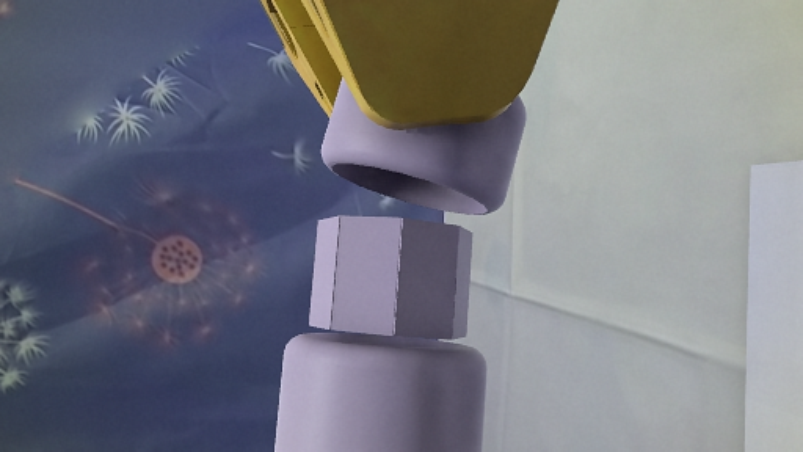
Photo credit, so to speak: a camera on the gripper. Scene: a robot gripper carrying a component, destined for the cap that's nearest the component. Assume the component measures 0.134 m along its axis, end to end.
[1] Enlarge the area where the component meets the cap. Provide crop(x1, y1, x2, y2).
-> crop(190, 42, 600, 452)
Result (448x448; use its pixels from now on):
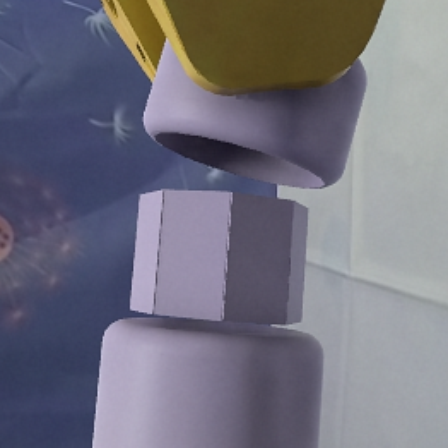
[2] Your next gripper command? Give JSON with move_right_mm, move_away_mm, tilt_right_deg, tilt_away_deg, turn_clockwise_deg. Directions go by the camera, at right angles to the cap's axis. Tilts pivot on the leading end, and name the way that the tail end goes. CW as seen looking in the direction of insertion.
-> {"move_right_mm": 0.3, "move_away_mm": 2.5, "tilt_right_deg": -11, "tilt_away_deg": 1, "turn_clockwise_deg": 0}
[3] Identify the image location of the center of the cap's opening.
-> (239, 161)
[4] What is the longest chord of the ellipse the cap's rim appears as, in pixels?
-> 177 px
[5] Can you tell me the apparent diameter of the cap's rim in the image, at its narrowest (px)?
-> 29 px
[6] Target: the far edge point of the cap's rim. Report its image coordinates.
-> (235, 173)
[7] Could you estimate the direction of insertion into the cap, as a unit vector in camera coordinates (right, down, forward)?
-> [0.27, -0.96, 0.10]
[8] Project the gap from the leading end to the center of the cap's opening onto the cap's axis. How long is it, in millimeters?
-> 4.7 mm
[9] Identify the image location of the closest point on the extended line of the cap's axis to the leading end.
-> (226, 204)
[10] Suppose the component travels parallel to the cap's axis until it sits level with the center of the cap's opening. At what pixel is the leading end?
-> (237, 156)
